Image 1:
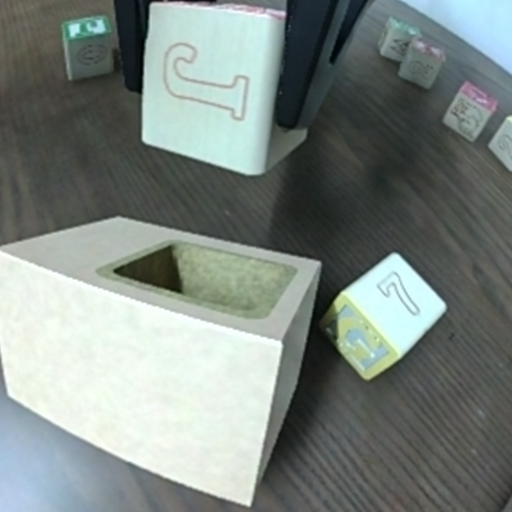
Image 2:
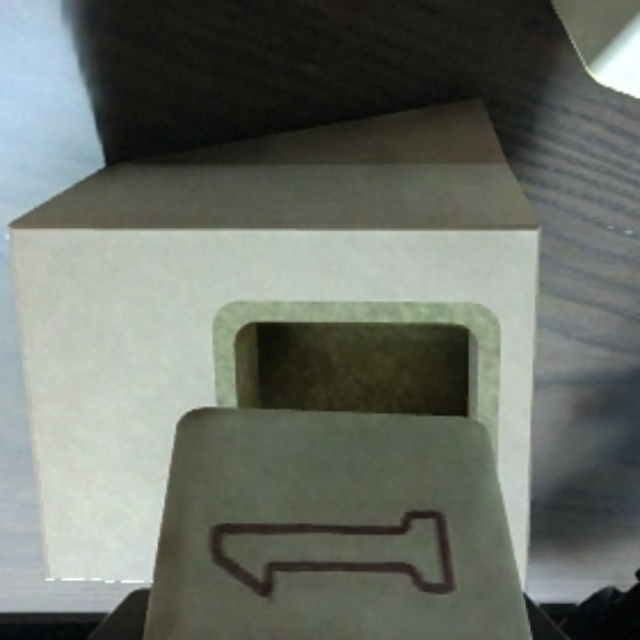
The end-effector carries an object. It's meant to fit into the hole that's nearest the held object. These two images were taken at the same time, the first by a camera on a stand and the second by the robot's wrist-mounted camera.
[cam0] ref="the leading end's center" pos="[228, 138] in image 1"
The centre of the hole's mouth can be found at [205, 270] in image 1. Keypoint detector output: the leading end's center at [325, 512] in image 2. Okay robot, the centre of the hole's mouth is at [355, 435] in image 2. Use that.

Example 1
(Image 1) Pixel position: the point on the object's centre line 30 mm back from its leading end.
[244, 8]

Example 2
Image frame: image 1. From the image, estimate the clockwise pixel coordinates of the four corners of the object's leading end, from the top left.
[136, 141], [207, 110], [308, 137], [259, 179]

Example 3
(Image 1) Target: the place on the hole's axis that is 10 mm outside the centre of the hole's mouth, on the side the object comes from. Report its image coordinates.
[210, 228]

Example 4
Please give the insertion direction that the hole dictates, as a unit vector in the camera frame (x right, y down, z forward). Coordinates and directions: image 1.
[-0.16, 0.97, 0.19]

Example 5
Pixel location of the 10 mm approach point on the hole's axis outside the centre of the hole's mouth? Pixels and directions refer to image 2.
[351, 472]

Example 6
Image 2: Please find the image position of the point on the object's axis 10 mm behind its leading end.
[326, 600]

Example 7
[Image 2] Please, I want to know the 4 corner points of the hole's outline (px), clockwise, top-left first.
[232, 320], [479, 323], [474, 545], [243, 537]

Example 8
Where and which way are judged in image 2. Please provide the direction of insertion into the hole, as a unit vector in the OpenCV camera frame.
[0.09, -0.25, 0.96]

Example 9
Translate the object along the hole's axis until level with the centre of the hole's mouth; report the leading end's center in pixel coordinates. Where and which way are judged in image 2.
[345, 389]

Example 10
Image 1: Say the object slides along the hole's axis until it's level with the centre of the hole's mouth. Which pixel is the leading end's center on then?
[211, 262]

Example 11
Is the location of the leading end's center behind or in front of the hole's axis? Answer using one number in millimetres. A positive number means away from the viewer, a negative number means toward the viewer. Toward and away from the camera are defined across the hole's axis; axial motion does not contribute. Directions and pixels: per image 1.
6.7

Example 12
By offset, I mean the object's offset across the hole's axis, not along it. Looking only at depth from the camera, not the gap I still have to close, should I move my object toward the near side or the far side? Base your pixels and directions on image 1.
Toward the near side.

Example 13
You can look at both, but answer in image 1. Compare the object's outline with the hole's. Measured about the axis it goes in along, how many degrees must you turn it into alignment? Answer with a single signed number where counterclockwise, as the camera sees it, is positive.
+6.0 degrees

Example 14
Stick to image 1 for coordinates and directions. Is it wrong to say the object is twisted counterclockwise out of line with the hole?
Yes

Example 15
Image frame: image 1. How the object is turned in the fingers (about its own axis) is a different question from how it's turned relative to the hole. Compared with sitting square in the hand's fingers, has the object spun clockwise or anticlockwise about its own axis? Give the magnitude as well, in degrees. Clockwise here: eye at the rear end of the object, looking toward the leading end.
Clockwise, 4.6 degrees

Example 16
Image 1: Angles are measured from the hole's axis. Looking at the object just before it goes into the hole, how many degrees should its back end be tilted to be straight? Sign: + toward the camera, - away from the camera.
-21.4°

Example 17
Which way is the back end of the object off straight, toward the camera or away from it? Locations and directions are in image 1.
Toward the camera, by 21.4°.

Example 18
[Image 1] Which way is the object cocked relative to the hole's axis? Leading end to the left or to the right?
Right

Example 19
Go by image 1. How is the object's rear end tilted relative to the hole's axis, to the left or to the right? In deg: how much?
Left, 2.6 degrees

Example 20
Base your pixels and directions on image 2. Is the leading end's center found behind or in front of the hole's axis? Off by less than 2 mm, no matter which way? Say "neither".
In front

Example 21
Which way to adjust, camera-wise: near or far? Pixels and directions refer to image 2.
Far.
